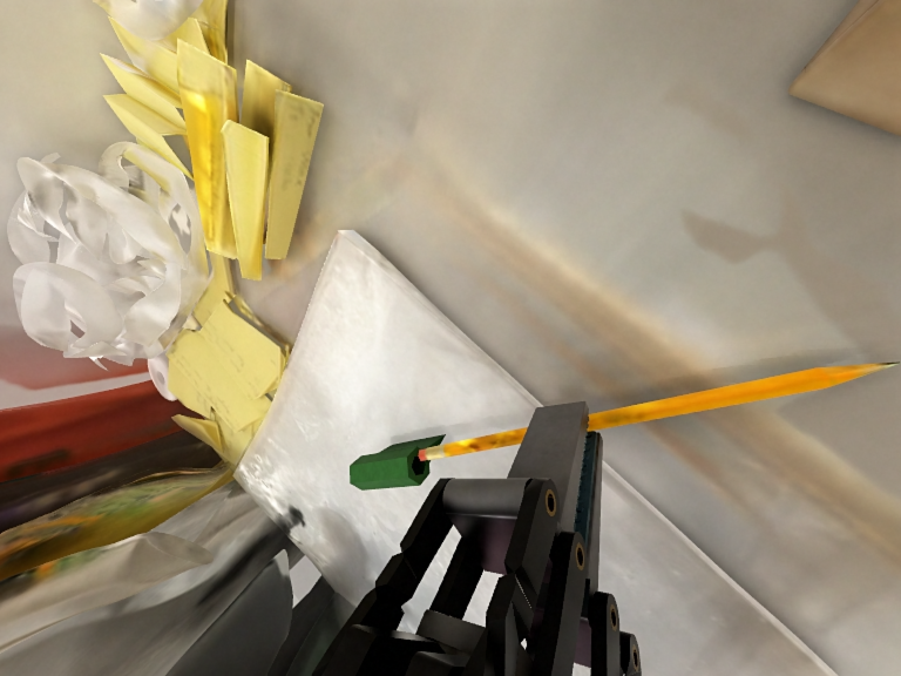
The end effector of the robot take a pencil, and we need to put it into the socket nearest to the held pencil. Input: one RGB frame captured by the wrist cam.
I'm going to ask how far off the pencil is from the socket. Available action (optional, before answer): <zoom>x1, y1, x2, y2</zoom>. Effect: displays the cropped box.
<zoom>360, 390, 480, 510</zoom>
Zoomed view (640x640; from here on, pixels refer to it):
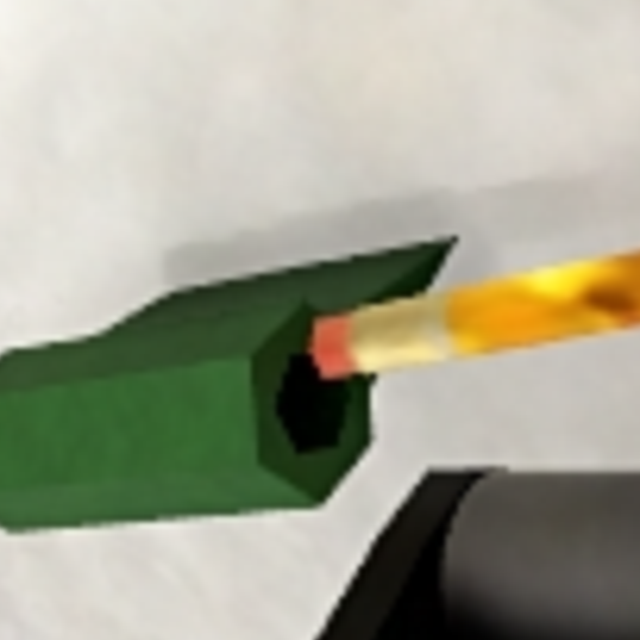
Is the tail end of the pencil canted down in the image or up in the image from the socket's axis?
up
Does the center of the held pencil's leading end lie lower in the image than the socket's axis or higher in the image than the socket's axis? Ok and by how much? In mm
5.2 mm higher
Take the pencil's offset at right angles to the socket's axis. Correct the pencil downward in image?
Yes
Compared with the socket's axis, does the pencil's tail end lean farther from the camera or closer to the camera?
farther
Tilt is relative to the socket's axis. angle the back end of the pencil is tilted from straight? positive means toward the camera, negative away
-6°
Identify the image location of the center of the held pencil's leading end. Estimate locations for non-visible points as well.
(322, 349)
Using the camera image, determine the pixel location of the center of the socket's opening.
(313, 401)
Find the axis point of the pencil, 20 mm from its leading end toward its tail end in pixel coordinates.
(474, 320)
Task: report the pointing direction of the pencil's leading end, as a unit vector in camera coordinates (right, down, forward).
[-0.83, 0.32, 0.45]
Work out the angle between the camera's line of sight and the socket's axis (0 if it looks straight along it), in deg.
47
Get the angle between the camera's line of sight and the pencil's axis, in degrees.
53
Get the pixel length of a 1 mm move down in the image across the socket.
9.7
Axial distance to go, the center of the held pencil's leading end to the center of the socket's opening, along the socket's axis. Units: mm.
2.1 mm
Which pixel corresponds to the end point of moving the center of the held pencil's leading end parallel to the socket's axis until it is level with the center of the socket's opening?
(308, 351)
